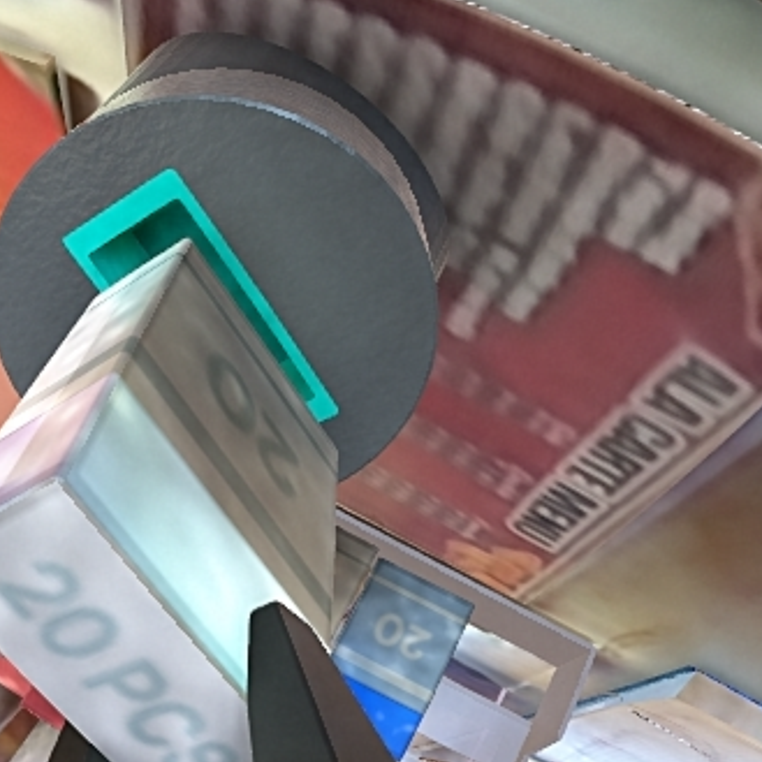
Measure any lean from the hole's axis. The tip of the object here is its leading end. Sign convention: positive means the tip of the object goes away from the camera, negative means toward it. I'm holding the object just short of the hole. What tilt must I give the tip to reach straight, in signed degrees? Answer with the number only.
-3.7

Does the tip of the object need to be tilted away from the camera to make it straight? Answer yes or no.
no

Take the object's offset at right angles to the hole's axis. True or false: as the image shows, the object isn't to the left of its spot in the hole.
True

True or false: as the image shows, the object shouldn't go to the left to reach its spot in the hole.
False

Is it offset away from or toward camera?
Toward

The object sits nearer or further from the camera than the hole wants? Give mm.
Nearer, 3.2 mm.
